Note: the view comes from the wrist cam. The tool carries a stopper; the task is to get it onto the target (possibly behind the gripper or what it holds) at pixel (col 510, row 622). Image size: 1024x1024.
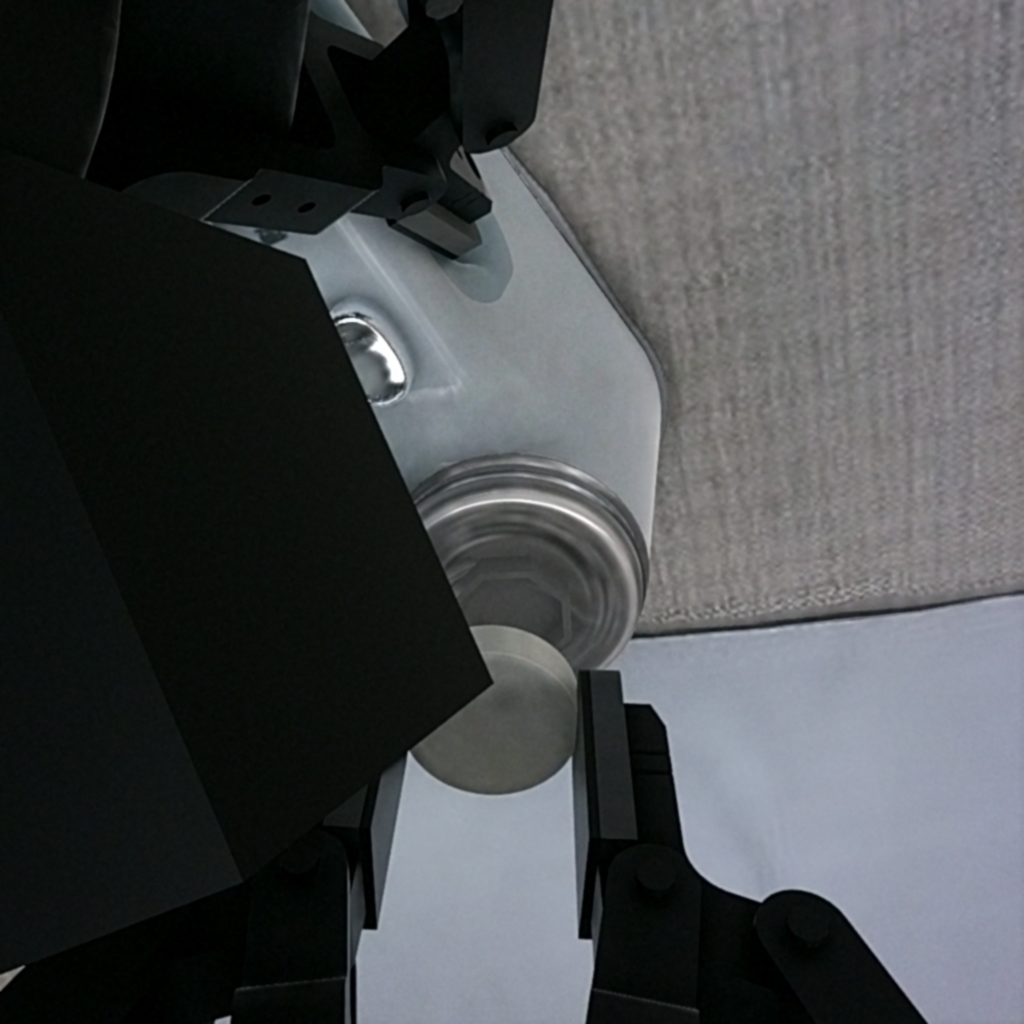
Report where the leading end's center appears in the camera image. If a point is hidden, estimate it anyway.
[492, 697]
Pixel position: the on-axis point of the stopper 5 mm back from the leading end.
[491, 716]
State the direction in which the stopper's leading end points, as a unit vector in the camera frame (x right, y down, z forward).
[0.03, -0.45, 0.89]
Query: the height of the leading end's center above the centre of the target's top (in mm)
22.5 mm
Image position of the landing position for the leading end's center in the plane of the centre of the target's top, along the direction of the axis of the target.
[497, 622]
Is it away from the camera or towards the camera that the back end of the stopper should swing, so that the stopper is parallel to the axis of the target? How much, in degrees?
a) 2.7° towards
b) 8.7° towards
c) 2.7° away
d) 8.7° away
c
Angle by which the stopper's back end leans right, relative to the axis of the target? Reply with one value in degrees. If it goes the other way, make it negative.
-0.4
